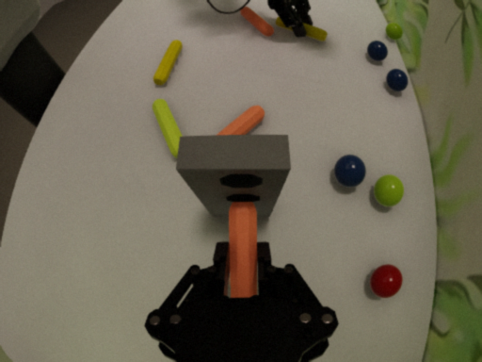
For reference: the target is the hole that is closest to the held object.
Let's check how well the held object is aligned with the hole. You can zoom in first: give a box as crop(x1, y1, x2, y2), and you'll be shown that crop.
crop(180, 160, 320, 300)
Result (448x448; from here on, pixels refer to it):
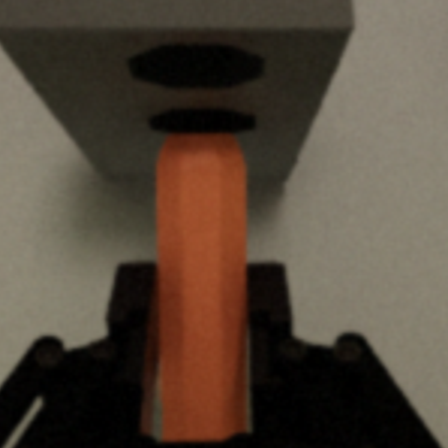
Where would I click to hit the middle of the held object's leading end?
(200, 133)
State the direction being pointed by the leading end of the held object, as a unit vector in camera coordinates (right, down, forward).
[-0.01, -1.00, 0.09]
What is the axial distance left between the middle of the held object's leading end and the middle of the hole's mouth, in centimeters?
0.3 cm
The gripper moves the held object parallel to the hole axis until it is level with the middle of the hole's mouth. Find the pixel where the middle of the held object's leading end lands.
(200, 120)
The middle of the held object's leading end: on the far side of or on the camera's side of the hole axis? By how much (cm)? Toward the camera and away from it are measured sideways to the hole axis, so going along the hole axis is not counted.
Can't tell exactly from this view: probably between 0.5 cm to the camera's side and 0.6 cm to the far side. A closer look or another angle would help.
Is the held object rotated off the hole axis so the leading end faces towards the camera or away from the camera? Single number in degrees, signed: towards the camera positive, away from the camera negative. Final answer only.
14
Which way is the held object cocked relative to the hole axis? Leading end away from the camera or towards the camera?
towards
